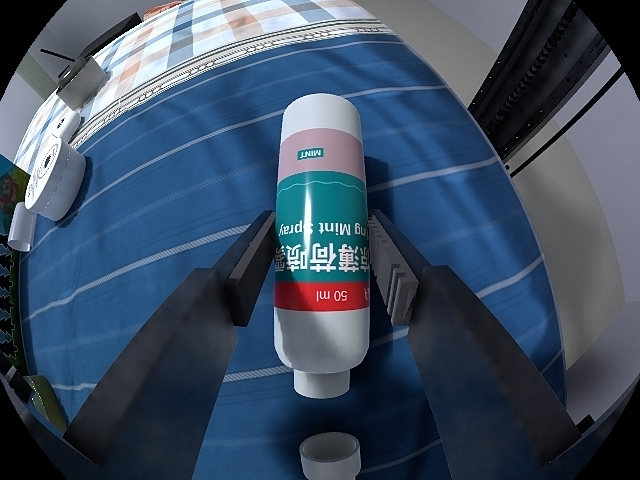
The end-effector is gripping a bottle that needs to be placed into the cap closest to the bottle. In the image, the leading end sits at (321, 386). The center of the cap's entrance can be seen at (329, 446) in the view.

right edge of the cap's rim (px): (355, 442)
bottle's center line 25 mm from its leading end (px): (321, 323)
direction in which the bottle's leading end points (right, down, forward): [0.00, 0.99, -0.17]
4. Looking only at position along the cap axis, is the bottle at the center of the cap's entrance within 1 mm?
no
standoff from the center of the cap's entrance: 29.9 mm
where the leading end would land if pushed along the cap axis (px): (329, 448)
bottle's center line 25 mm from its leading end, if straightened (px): (315, 323)
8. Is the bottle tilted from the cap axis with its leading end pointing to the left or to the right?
left
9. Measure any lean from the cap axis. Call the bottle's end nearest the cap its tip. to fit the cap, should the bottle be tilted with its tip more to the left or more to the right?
right
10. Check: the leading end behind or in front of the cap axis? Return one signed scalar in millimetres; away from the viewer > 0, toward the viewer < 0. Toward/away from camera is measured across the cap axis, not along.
-1.7
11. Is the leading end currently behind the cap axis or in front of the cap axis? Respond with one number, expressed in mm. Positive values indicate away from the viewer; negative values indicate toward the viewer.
-1.7
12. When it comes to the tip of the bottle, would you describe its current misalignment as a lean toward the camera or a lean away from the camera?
Away
